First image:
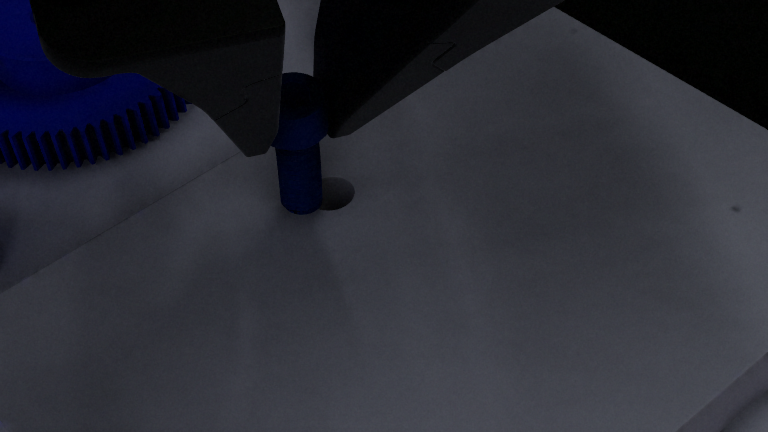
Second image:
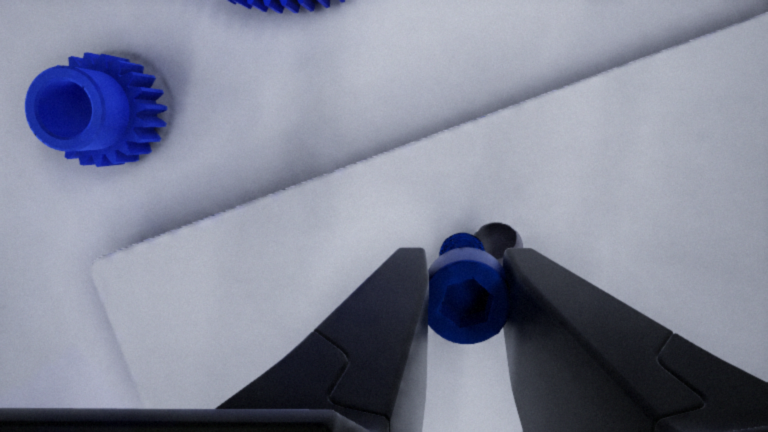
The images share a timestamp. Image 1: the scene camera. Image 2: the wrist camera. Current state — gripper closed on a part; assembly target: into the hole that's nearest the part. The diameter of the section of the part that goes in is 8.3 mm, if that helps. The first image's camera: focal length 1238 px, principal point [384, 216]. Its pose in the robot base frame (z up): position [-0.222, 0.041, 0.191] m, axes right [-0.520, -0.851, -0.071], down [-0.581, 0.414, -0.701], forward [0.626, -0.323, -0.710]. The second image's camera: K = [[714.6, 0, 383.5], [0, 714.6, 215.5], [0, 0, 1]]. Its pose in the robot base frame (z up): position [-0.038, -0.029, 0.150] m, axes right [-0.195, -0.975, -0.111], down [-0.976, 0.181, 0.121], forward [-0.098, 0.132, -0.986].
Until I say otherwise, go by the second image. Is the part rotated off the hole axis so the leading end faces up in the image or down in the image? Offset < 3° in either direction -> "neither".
Up

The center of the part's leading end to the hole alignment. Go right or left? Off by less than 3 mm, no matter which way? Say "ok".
Right

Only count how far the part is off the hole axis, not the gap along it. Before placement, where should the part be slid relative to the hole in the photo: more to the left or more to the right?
It should be slid more to the right.

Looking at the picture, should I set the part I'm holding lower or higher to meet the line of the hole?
higher

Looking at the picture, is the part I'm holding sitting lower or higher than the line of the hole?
lower
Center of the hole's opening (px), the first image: [330, 192]
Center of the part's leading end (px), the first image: [301, 199]
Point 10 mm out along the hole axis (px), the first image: [325, 155]
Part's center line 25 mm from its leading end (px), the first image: [293, 107]
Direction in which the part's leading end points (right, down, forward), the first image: [0.01, 0.65, 0.76]
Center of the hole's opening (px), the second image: [496, 248]
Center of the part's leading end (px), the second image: [462, 254]
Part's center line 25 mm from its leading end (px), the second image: [467, 297]
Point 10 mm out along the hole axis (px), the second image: [499, 257]
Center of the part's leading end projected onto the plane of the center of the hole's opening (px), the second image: [462, 252]
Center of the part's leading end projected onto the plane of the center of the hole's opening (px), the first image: [302, 204]

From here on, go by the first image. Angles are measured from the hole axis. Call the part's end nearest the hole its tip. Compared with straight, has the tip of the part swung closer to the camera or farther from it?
farther

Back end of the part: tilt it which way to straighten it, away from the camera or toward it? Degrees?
Away from the camera, 4°
